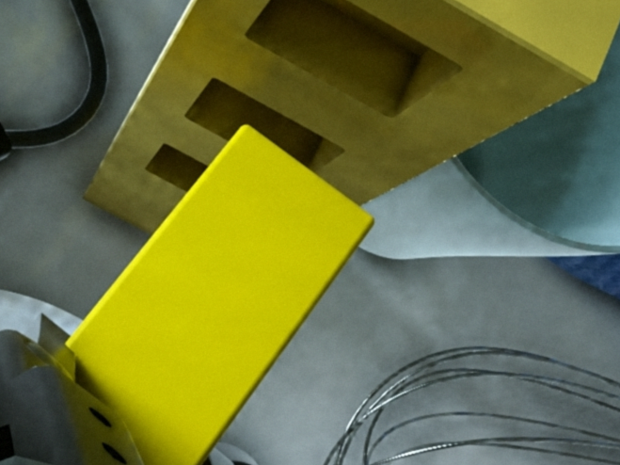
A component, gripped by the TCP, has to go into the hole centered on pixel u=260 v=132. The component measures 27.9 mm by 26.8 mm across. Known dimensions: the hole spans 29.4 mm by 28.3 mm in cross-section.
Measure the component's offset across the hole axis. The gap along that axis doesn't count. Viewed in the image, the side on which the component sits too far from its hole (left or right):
Right
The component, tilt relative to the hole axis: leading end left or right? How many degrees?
Right, 11°
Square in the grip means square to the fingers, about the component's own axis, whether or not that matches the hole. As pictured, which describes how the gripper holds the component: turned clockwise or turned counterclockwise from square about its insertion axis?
It's held turned counterclockwise from square.
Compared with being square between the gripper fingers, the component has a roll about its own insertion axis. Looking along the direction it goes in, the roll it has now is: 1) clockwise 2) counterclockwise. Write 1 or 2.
2
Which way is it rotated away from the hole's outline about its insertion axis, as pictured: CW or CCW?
CCW
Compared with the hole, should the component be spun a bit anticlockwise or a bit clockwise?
clockwise
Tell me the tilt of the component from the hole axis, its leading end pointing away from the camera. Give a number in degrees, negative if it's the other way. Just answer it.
6
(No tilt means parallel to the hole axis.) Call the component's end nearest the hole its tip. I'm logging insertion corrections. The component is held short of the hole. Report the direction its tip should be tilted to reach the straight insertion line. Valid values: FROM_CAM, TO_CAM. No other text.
TO_CAM
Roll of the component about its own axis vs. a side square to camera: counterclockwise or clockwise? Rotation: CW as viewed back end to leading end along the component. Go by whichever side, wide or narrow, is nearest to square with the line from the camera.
Counterclockwise
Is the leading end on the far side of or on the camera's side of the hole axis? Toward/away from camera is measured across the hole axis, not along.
Camera's side
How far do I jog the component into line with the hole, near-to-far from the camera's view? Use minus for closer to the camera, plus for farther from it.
+23.8 mm
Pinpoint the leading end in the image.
(294, 197)
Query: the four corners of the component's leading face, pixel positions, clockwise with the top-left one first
(245, 119), (379, 218), (338, 266), (220, 179)
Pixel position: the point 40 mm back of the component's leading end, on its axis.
(154, 381)
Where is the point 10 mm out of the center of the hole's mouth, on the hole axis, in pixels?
(239, 176)
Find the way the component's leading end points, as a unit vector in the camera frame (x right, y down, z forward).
[0.57, -0.73, 0.38]
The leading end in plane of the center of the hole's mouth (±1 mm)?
No
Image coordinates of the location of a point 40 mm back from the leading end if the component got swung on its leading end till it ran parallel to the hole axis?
(193, 409)
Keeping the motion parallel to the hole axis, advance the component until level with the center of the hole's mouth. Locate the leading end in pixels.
(332, 118)
